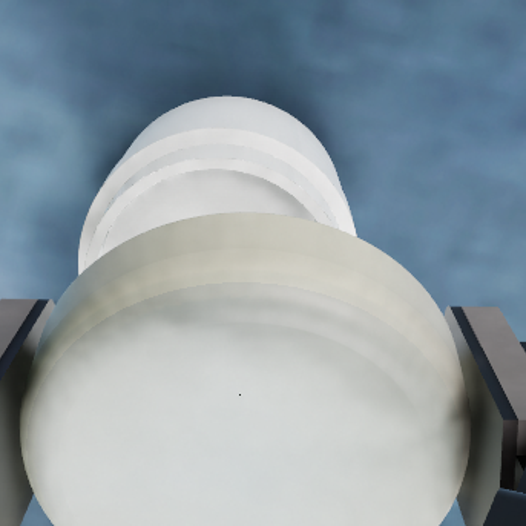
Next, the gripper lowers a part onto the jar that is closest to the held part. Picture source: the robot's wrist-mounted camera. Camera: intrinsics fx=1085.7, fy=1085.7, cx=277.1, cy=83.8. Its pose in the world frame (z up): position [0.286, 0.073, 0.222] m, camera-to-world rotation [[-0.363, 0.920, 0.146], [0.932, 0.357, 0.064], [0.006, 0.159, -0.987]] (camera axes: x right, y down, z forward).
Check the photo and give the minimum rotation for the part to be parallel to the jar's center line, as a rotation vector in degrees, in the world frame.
[6, -15, 0]

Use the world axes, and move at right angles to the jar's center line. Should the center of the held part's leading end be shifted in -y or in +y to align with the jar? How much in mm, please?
5.7 mm -y

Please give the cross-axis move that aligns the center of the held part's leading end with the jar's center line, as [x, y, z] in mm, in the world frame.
[2.0, -5.7, 0.0]

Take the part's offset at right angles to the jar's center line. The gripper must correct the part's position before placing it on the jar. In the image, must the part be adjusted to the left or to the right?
To the left

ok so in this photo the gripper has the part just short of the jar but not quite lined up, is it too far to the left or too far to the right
too far to the right

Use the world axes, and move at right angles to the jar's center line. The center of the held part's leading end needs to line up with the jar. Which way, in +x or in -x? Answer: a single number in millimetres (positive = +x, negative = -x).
2.0

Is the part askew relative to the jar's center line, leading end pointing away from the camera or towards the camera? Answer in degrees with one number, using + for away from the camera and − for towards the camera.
-16
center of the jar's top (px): (216,287)
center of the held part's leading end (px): (247,390)
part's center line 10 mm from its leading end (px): (245,446)
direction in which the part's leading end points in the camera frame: [0.00, -0.43, 0.90]
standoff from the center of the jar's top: 38.5 mm
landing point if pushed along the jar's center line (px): (252,288)
